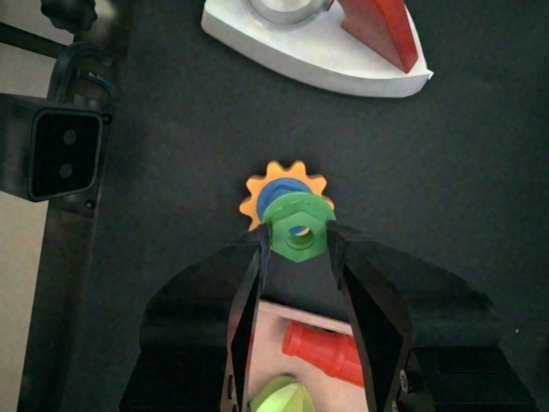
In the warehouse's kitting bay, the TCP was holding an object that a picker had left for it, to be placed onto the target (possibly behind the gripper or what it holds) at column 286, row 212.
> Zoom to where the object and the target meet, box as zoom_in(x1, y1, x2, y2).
zoom_in(220, 160, 340, 280)
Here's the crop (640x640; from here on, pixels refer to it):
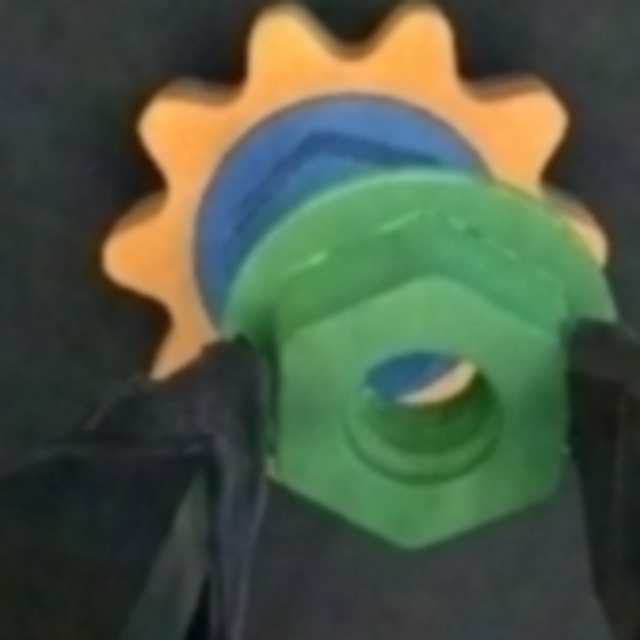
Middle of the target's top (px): (352, 278)
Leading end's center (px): (417, 339)
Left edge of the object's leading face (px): (222, 337)
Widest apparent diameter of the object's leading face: 392 px
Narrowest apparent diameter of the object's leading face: 332 px
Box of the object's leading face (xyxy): [222, 164, 614, 496]
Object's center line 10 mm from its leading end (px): (421, 403)
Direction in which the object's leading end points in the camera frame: [0.03, -0.49, 0.87]
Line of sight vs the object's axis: 32°
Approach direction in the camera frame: [0.03, -0.23, 0.97]
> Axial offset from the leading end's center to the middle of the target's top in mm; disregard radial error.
Unclear when looking along the axis: about 21 to 40 mm. A side view would settle it.
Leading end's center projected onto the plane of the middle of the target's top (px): (408, 271)
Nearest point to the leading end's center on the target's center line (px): (354, 346)
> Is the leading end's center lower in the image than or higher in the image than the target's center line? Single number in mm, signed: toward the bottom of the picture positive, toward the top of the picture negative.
-0.8
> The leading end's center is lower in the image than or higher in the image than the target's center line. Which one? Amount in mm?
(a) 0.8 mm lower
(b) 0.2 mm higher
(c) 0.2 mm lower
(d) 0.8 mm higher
d
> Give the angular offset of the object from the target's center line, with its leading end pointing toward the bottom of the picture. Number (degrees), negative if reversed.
-16
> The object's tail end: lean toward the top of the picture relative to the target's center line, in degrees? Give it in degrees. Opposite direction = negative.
-16
